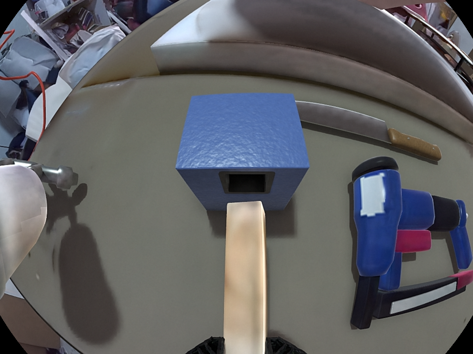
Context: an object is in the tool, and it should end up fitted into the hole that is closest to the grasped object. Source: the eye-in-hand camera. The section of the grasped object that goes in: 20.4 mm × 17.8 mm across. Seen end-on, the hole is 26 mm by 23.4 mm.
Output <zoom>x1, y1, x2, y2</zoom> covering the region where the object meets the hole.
<zoom>130, 124, 360, 354</zoom>
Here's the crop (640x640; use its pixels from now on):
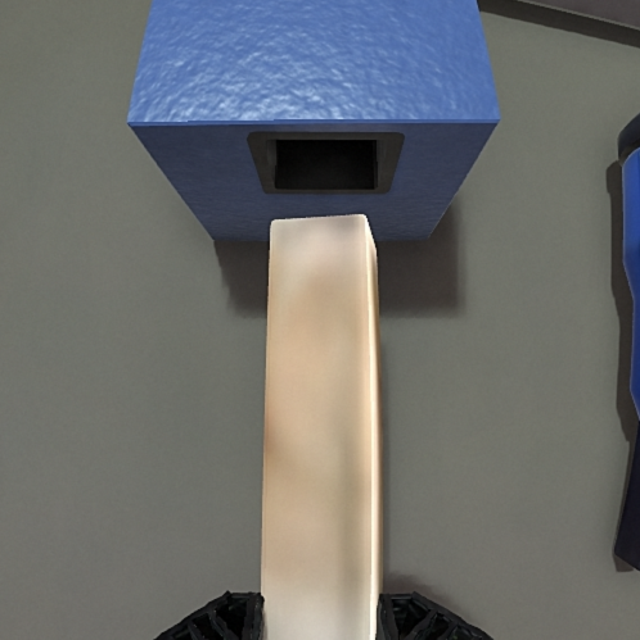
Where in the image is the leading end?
(326, 232)
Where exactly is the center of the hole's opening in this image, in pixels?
(326, 167)
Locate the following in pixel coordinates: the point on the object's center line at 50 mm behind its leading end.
(325, 497)
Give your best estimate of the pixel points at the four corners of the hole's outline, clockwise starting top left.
(262, 139), (389, 138), (377, 189), (275, 189)
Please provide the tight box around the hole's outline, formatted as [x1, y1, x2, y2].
[262, 138, 389, 189]
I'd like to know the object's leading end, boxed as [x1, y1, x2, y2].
[269, 210, 376, 251]
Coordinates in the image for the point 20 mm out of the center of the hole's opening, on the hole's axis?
(326, 262)
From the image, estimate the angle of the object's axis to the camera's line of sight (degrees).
70 deg
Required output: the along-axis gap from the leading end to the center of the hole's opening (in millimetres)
14.3 mm
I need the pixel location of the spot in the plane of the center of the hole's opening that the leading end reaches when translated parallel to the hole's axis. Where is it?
(326, 165)
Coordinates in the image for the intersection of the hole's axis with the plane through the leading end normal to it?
(326, 234)
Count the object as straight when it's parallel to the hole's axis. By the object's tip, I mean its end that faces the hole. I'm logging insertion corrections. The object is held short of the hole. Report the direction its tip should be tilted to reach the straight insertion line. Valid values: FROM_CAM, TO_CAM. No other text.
TO_CAM
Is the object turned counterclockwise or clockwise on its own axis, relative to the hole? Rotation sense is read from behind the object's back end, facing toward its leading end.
counterclockwise
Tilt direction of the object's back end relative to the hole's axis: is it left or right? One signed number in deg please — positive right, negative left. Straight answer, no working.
0
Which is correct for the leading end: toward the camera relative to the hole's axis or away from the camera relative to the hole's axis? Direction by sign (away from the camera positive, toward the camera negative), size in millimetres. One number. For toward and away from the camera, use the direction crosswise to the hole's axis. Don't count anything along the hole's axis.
-0.9
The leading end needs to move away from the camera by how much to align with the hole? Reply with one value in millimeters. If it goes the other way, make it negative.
0.9
